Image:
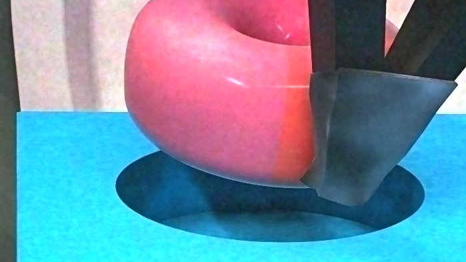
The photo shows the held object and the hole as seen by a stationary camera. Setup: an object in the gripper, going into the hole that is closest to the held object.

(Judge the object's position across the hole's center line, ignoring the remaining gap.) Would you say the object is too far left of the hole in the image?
Yes
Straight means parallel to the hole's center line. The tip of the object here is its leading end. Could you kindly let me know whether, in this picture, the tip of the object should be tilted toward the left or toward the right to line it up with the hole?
The tip should be tilted toward the right.
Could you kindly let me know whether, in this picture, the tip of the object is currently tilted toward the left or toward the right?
The tip is tilted toward the left.
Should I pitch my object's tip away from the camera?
No.
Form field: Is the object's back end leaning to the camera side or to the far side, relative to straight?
The back end leans 5° to the camera side.
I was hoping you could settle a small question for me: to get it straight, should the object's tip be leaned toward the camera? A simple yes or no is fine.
Yes
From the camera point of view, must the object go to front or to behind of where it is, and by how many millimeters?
To front, 2.3 mm
